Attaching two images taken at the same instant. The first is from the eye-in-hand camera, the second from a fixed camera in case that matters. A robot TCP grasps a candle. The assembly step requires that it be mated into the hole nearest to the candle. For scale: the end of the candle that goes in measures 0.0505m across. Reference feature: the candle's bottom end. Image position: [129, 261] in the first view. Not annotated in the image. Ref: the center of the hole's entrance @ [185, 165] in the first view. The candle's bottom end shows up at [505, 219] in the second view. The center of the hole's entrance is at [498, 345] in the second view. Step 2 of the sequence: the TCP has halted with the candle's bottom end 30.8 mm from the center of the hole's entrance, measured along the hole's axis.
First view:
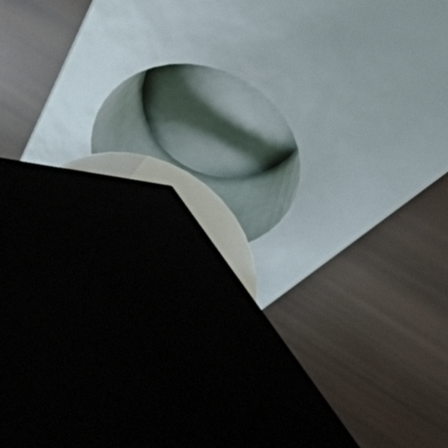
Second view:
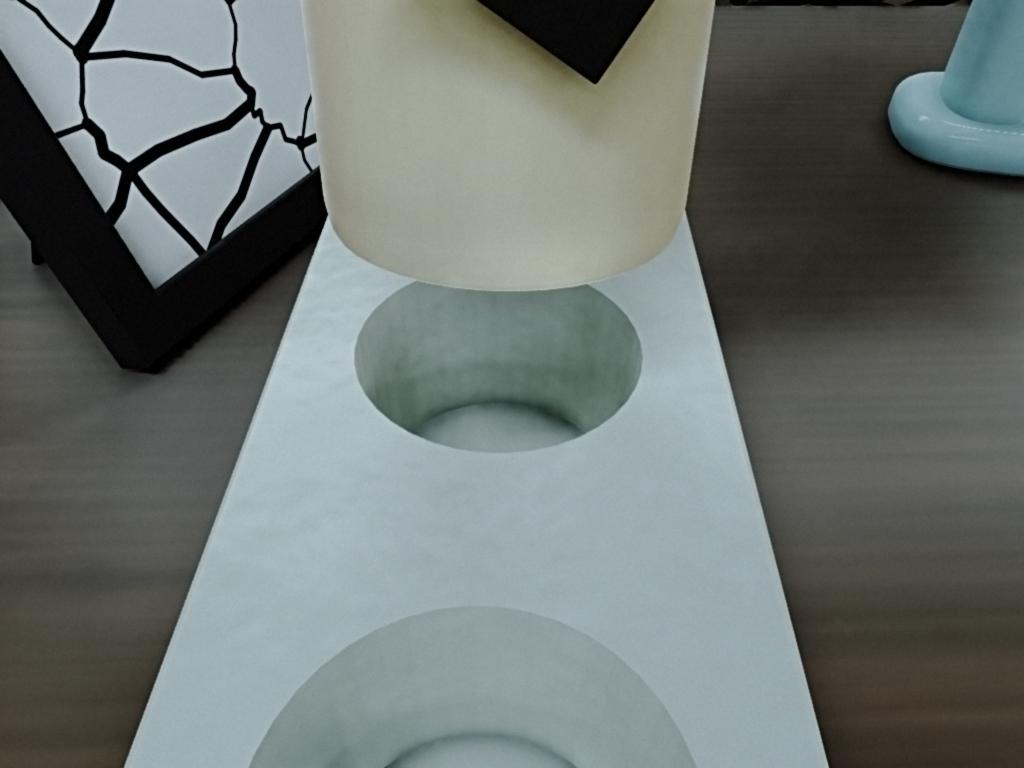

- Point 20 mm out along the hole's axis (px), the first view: [159, 208]
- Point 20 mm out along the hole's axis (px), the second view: [499, 252]
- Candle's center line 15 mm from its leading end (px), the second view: [506, 113]
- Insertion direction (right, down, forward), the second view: [-0.01, 0.73, 0.68]
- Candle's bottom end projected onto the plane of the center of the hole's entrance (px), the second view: [503, 374]
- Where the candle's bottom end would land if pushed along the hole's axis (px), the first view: [173, 187]
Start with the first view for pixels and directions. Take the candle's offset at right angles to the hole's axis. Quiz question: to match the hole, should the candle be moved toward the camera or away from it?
Toward it
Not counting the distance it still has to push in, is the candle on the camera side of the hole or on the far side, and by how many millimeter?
On the far side, 8 mm.
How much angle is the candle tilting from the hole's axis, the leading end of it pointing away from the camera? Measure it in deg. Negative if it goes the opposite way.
10
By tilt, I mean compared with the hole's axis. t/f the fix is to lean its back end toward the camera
false
